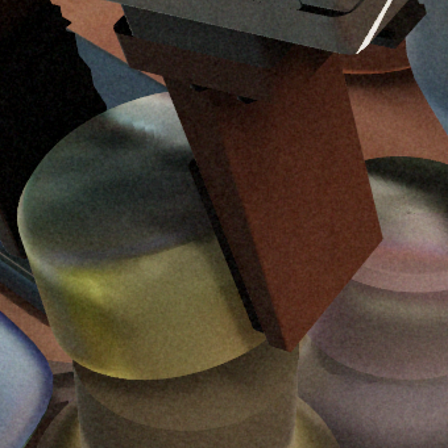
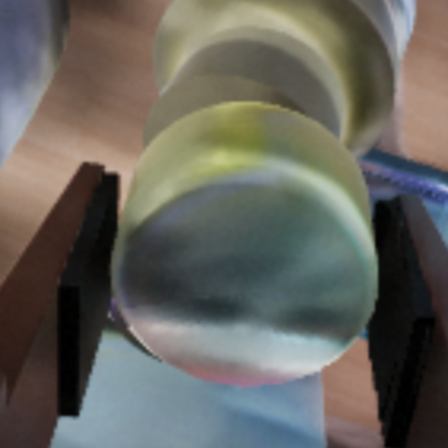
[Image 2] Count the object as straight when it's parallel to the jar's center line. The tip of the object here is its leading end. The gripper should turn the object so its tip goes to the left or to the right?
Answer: So the tip goes to the right.
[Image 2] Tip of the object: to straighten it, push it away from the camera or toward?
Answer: Toward
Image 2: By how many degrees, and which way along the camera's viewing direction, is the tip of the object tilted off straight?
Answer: 9.5° away from the camera
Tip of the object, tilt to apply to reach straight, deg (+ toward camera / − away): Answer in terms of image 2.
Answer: 9.5°
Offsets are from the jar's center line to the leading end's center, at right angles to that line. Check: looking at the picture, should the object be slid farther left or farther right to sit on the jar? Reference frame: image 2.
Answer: Farther left
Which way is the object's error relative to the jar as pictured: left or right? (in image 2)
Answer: Right
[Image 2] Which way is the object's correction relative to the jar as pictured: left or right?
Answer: Left
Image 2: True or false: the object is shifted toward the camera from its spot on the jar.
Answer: False
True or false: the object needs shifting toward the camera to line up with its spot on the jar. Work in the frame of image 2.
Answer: True
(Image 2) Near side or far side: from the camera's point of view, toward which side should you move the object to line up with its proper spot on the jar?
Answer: Near side
